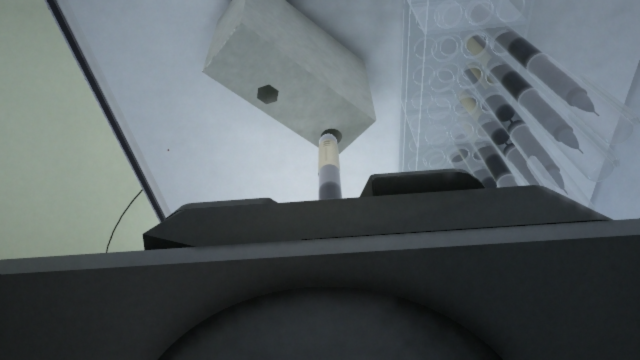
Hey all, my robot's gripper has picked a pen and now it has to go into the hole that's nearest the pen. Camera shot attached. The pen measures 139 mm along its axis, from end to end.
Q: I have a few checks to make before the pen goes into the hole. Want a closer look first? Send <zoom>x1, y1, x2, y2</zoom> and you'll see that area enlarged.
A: <zoom>260, 80, 370, 190</zoom>
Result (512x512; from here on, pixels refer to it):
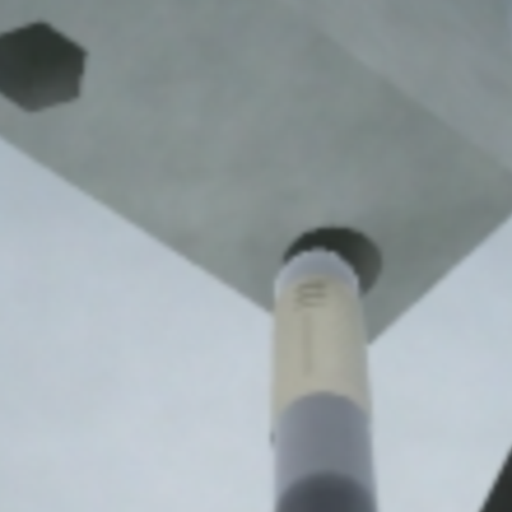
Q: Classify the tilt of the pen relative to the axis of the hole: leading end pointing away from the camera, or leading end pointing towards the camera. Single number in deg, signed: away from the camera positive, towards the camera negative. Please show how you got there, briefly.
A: If it were straight, the pen would be seen about 37° from end-on
It's seen about 20° from end-on
Its back end leans 37 - 20 = 17° towards the camera, so its leading end points away from the camera
Final answer: 17
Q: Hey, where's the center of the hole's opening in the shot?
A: [332, 267]
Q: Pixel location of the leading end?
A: [316, 282]
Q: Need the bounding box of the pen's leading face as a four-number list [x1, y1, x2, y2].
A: [278, 246, 355, 318]
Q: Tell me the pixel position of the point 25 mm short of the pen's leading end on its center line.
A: [320, 365]
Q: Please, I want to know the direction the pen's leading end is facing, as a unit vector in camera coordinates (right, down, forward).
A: [0.00, -0.42, 0.91]
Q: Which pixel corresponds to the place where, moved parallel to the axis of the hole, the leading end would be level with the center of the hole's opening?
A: [315, 267]
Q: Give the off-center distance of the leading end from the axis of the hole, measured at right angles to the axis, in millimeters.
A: 1.9
